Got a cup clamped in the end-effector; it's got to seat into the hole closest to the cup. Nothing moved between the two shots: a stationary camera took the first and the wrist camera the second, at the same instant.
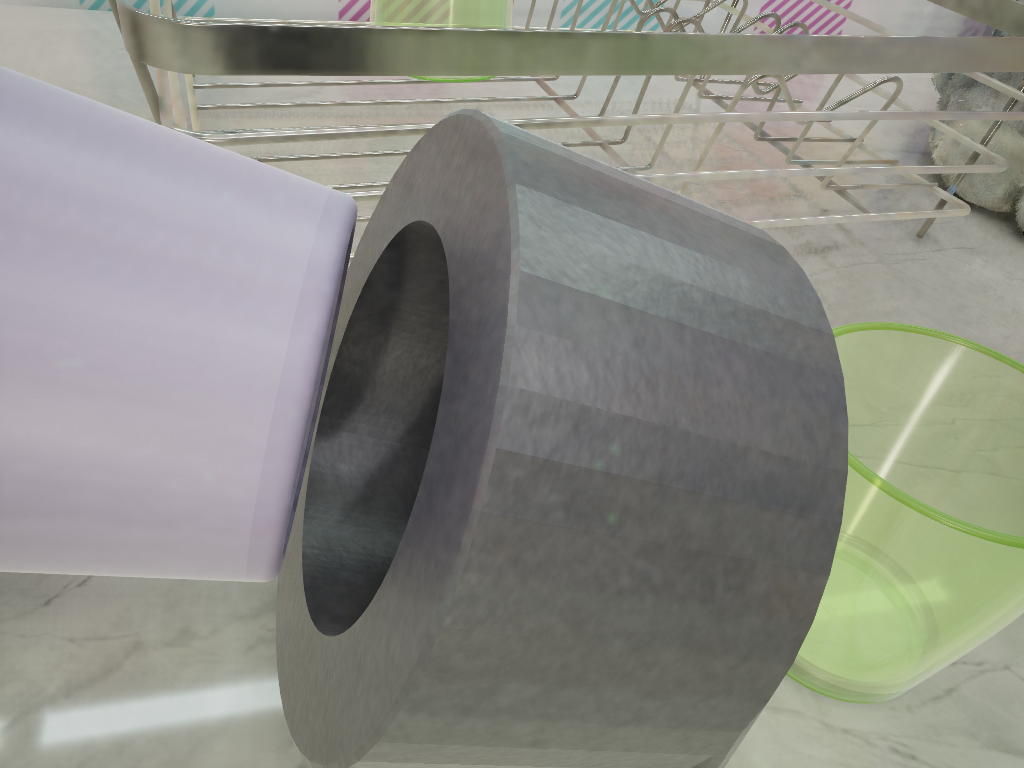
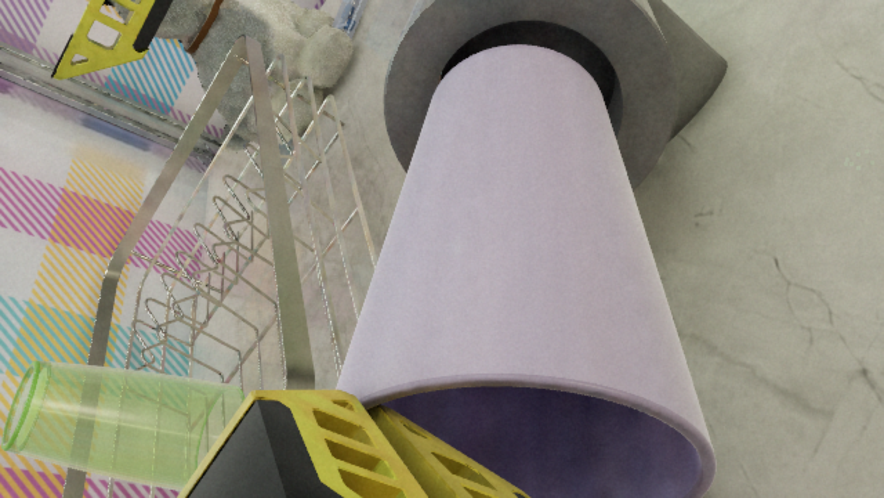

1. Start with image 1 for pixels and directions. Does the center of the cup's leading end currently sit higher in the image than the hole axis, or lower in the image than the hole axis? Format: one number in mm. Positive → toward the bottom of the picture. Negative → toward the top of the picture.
-3.6
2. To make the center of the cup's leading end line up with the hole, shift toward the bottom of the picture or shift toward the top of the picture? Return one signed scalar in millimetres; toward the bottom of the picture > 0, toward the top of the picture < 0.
3.6
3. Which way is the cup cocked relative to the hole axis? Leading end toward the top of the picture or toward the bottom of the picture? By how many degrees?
Up, 1°
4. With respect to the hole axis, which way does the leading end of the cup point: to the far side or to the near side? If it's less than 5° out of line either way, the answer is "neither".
Near side
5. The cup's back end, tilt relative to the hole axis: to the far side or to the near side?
Far side
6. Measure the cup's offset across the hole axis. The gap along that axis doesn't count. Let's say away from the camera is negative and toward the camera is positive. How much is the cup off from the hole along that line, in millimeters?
+2.6 mm
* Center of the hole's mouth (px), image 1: (363, 420)
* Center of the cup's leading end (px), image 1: (320, 388)
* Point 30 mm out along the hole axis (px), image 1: (172, 379)
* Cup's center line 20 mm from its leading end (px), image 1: (189, 361)
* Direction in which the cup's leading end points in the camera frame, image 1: [0.96, 0.20, 0.21]
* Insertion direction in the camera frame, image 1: [0.88, 0.23, 0.42]
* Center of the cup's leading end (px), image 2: (515, 119)
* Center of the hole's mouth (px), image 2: (525, 115)
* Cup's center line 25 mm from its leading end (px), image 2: (515, 167)
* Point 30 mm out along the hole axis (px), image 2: (524, 155)
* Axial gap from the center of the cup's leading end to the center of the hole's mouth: 8.8 mm
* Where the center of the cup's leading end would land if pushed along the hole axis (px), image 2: (516, 108)
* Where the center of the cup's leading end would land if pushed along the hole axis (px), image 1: (372, 400)
